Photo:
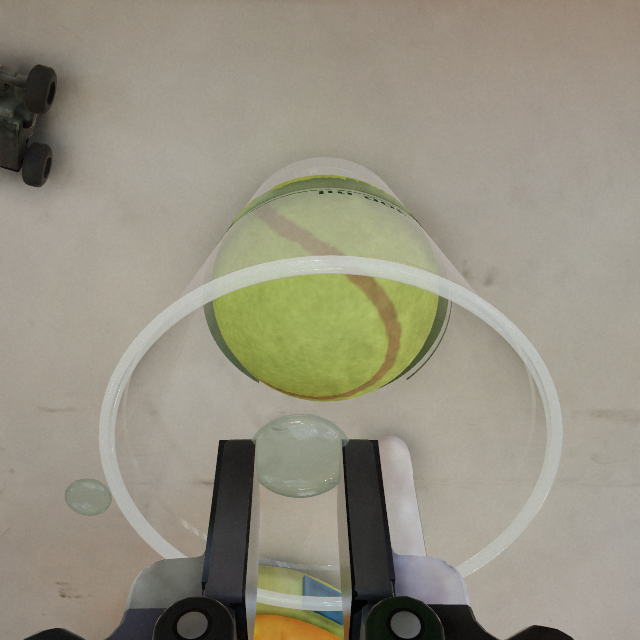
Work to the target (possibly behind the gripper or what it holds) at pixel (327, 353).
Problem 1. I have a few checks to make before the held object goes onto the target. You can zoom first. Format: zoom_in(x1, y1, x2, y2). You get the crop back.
zoom_in(140, 240, 410, 510)
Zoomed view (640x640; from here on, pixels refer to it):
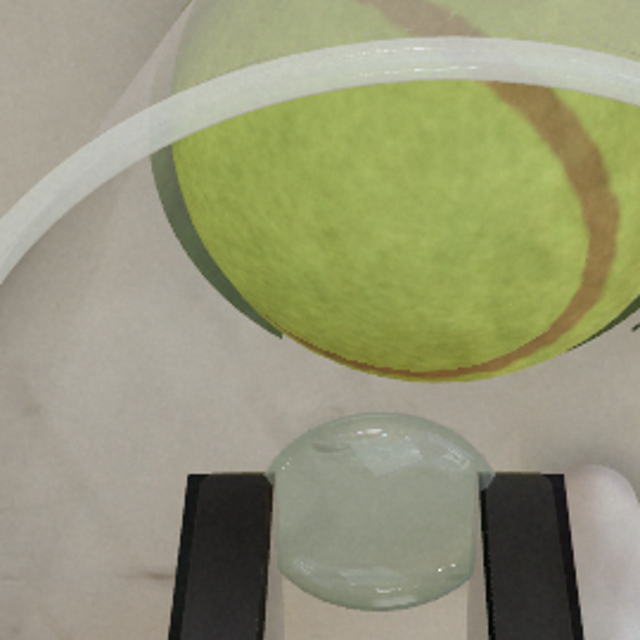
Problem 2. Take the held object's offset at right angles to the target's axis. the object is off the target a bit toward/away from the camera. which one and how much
toward, 5 mm
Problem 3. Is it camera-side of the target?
Yes.
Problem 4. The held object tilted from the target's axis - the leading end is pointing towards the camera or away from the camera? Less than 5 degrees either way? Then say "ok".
ok
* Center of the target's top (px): (444,268)
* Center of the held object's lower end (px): (379,488)
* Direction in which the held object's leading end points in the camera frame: [-0.02, -0.56, 0.83]
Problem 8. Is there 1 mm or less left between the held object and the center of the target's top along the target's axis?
No
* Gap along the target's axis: 40 mm
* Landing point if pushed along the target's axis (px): (383,226)
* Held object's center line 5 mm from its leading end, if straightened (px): (378,529)
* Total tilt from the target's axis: 2 degrees
